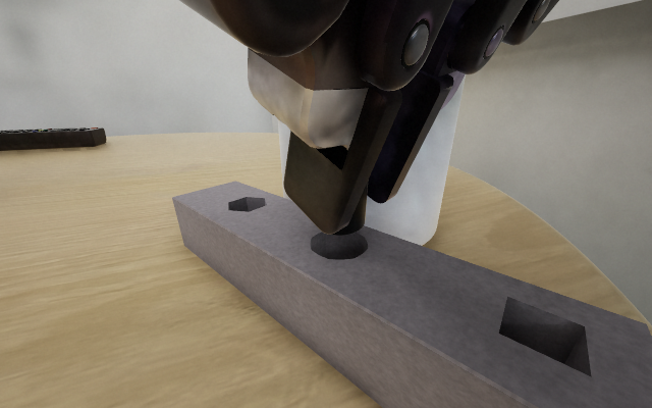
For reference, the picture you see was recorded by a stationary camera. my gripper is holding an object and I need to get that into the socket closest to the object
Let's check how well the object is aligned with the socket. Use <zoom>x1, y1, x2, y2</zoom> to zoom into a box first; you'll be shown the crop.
<zoom>290, 170, 400, 280</zoom>
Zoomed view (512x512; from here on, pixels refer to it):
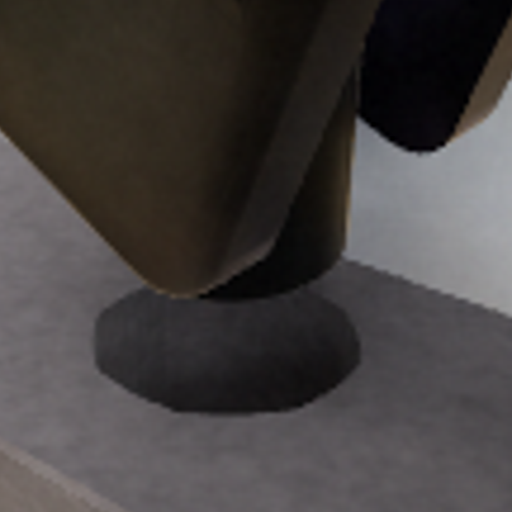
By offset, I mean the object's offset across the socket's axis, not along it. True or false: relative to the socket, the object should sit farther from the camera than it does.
False
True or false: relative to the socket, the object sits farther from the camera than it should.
True
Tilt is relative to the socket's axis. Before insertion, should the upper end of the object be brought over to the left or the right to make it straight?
right
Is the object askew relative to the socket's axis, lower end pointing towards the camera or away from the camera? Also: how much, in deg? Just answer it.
away, 6°
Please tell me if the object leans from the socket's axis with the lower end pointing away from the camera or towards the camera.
away
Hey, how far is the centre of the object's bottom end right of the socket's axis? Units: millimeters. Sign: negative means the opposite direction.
0.6
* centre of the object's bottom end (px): (235,239)
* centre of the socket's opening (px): (225,337)
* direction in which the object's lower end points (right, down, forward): [0.08, 0.88, 0.47]
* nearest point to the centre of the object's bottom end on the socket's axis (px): (226,270)
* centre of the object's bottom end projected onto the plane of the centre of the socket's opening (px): (234,303)
